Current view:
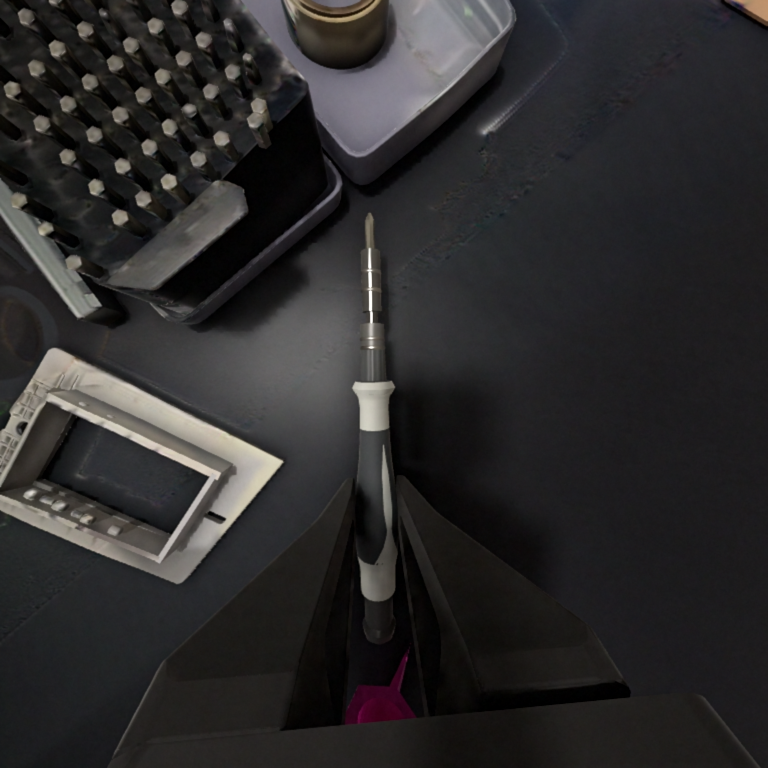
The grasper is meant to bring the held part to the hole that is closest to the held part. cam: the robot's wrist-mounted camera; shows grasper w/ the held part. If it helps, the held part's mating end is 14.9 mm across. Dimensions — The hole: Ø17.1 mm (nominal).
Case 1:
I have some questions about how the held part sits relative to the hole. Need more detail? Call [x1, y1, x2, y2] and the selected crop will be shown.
[160, 378, 550, 768]
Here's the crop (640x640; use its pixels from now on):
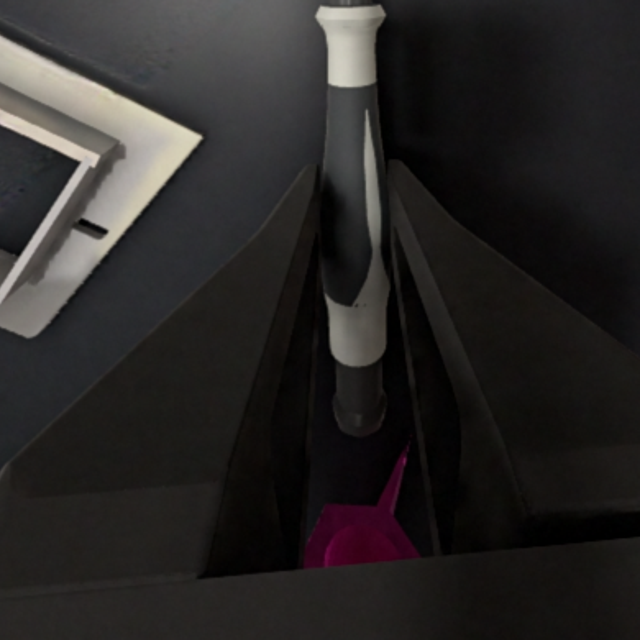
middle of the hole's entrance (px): [365, 571]
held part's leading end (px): [360, 412]
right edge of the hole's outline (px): [406, 592]
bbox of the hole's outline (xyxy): [324, 524, 407, 628]
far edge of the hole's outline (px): [373, 528]
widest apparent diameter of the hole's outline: 106 px
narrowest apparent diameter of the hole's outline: 79 px
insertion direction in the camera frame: [-0.23, 0.97, -0.02]
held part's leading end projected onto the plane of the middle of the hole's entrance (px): [348, 464]
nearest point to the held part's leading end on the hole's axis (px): [380, 508]
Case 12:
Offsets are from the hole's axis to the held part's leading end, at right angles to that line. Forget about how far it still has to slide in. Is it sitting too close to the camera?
No
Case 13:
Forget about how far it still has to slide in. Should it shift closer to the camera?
Yes
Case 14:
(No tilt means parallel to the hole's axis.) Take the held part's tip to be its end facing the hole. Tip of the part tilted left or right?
Right
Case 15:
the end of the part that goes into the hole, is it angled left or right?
right
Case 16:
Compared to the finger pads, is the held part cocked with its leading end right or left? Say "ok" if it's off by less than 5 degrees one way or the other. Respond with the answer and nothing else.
ok
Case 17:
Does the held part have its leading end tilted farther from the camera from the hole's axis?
yes
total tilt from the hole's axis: 16 degrees
